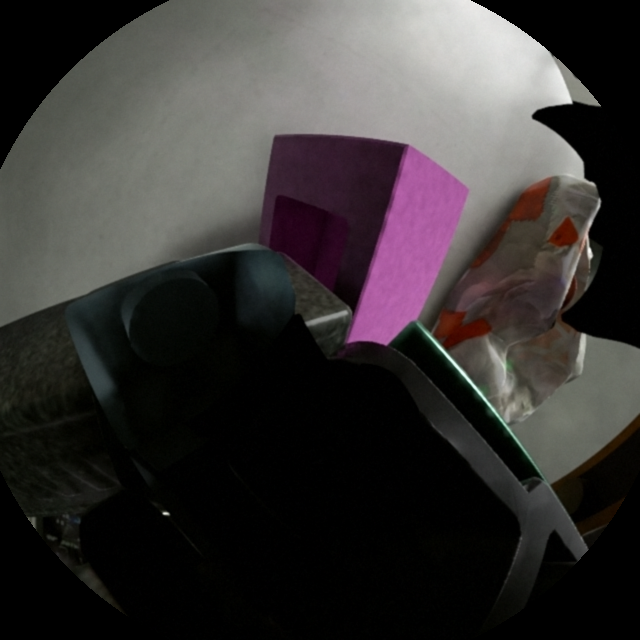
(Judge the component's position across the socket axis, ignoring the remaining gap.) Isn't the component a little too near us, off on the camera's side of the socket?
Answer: Yes
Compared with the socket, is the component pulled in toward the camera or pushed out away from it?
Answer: Pulled in
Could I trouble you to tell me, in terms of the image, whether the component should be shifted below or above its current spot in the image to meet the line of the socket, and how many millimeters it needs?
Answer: Above, 19.9 mm
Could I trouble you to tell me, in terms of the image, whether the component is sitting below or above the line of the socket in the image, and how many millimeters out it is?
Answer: Below, 19.9 mm
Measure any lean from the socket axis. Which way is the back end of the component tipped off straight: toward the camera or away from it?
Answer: The back end is tipped away from the camera.
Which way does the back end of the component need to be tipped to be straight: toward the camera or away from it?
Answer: The back end needs to be tipped toward the camera.
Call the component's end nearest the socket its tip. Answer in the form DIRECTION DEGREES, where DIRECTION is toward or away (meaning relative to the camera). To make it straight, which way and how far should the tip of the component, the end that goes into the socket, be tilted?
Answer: away 8
